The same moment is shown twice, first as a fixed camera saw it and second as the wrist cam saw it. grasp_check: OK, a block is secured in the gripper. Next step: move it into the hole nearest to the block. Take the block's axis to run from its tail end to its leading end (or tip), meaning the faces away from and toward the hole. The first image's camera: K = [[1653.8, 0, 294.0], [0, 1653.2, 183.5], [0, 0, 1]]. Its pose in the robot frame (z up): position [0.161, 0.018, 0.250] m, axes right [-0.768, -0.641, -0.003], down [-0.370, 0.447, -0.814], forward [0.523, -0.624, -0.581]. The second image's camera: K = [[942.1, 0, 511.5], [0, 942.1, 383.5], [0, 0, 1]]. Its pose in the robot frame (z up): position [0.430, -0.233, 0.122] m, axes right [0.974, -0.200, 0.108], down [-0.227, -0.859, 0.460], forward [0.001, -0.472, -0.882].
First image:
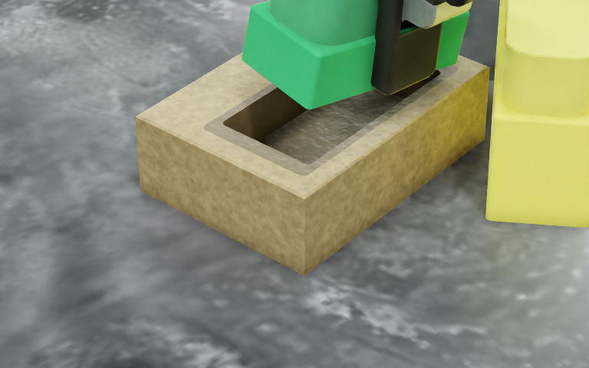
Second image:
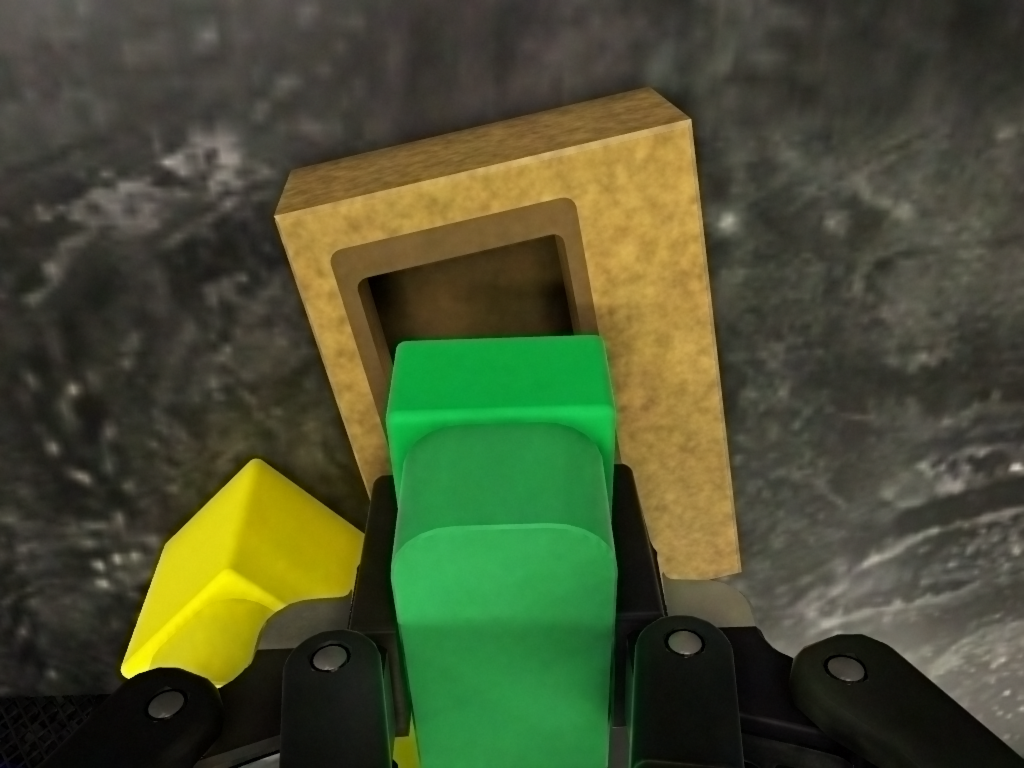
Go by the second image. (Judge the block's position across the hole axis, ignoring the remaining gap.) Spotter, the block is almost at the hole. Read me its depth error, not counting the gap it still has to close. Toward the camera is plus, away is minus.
-6.4 mm
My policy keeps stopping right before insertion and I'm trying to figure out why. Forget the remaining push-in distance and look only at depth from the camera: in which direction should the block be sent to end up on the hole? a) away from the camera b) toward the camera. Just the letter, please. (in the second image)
b
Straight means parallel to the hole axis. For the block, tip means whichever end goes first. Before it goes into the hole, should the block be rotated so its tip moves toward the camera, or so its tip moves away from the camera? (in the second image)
It should be rotated so its tip moves away from the camera.
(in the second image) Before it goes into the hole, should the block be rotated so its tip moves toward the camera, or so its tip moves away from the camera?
It should be rotated so its tip moves away from the camera.
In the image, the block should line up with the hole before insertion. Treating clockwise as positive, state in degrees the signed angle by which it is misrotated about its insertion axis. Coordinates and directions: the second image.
+9°
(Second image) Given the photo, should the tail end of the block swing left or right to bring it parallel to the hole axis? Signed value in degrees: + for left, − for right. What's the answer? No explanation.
-7
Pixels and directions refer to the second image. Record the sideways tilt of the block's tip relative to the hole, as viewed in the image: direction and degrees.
Right, 7°
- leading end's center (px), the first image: [351, 60]
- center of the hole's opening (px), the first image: [334, 97]
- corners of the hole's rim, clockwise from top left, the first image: [220, 123], [356, 36], [443, 72], [308, 165]
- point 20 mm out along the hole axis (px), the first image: [335, 41]
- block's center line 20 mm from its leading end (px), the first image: [364, 3]
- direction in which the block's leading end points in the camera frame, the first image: [-0.17, 0.81, 0.56]
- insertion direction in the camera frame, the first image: [0.00, 0.81, 0.58]
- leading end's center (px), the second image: [506, 492]
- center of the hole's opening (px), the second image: [500, 428]
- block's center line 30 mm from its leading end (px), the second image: [508, 633]
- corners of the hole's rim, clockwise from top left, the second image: [354, 280], [562, 231], [622, 550], [449, 591]
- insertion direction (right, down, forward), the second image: [-0.11, -0.46, 0.88]
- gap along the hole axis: 10.6 mm
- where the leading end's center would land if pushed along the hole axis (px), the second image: [500, 459]
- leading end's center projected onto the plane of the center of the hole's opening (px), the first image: [350, 90]
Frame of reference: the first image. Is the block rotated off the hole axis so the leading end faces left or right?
left
